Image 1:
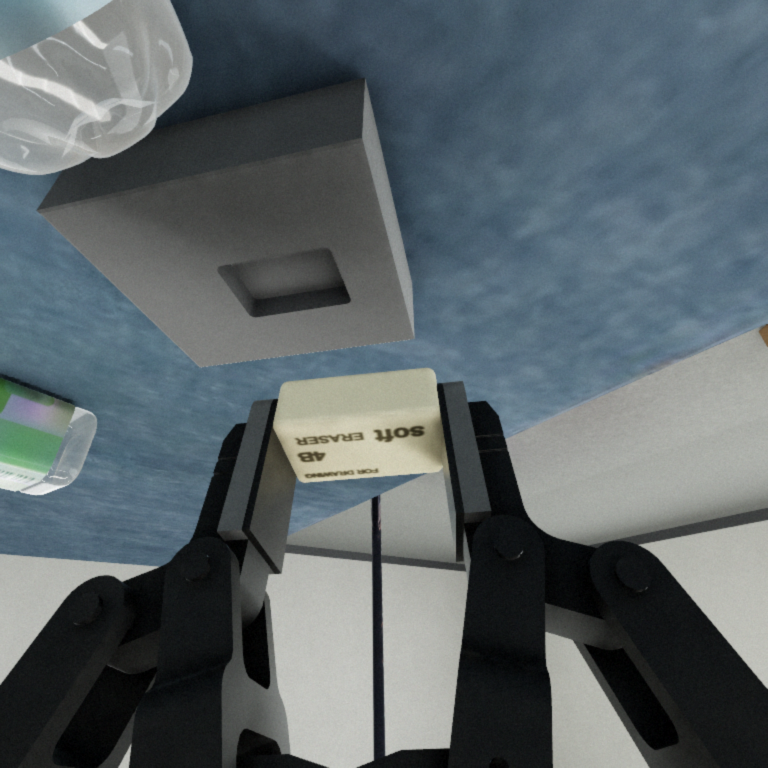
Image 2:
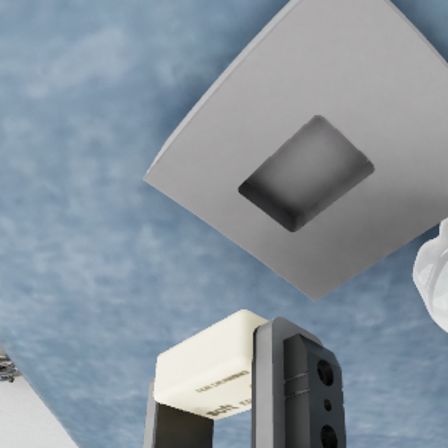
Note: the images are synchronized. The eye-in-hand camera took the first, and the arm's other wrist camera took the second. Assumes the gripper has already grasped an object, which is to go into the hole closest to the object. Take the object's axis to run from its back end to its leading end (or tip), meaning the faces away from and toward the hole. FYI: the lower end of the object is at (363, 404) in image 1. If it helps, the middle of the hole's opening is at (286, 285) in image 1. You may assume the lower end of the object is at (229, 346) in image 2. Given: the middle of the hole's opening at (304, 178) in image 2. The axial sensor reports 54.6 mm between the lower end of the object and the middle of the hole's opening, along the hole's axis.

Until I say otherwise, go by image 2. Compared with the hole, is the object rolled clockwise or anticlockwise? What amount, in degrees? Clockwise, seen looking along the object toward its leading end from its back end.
5° clockwise
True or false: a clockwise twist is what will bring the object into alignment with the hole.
False
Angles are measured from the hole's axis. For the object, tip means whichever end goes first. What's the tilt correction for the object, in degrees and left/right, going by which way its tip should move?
8° right
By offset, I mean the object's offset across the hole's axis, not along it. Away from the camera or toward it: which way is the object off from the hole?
away
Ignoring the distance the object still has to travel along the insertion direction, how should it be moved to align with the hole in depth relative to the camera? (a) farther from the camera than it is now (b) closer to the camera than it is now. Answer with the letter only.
b
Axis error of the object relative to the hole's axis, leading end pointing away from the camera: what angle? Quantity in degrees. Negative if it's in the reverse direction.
-10
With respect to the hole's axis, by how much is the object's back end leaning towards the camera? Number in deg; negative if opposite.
-10
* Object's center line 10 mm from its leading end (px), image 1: (363, 433)
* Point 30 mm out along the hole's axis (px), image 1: (275, 353)
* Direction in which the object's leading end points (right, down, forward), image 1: [-0.01, -0.71, 0.70]
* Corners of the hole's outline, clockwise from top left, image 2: (235, 190), (318, 112), (378, 168), (292, 234)
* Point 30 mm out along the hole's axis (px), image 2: (300, 230)
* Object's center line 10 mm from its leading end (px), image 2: (228, 377)
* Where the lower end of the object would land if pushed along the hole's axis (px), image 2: (253, 233)
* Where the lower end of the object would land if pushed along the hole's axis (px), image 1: (368, 265)
